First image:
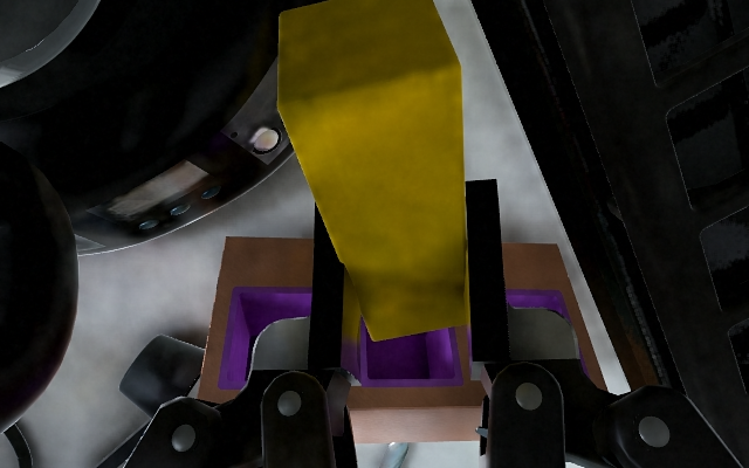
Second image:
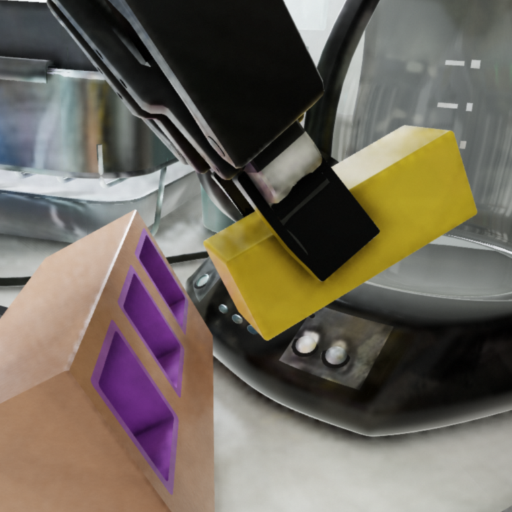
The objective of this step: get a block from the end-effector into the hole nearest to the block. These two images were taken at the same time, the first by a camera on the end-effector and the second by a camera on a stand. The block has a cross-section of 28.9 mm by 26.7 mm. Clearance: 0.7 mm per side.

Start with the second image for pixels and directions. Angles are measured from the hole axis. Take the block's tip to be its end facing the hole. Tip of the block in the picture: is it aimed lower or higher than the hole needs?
lower
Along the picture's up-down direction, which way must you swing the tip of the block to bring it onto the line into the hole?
Upward
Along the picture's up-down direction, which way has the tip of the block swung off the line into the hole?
Downward
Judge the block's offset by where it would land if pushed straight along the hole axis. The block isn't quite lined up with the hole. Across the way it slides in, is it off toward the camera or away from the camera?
away
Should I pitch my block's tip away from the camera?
Yes.
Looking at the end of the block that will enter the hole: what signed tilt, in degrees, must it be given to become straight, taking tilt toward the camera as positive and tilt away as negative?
-15°
